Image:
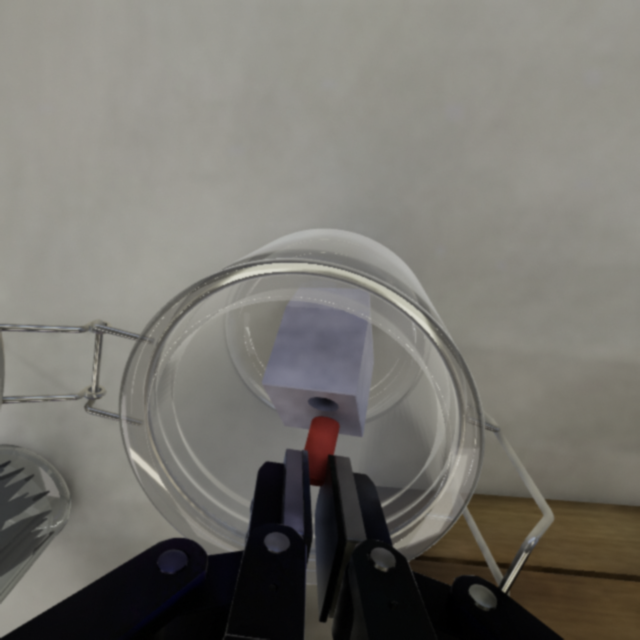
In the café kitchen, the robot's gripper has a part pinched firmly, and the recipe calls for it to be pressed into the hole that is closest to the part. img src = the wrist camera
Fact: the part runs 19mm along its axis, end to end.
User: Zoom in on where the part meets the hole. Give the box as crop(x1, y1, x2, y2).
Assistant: crop(270, 350, 420, 500)
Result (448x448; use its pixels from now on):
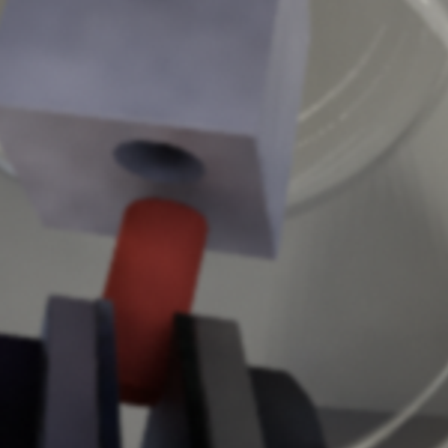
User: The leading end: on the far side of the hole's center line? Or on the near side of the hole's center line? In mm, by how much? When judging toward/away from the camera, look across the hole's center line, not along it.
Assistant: Far side, 7.0 mm
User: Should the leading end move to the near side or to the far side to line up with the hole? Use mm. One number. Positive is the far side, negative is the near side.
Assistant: -7.0
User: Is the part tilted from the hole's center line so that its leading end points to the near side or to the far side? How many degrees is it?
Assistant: 0°
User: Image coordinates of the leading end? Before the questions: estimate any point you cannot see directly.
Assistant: [167, 213]
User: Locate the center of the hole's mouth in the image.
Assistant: [159, 162]
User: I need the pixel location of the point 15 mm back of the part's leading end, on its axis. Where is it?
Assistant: [138, 351]
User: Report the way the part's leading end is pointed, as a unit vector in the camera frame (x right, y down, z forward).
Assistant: [0.21, -0.80, 0.57]
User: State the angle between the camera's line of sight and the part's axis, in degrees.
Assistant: 69°
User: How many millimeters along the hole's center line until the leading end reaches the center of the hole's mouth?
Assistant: 2.5 mm
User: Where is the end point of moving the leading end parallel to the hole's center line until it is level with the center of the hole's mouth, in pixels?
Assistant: [172, 192]
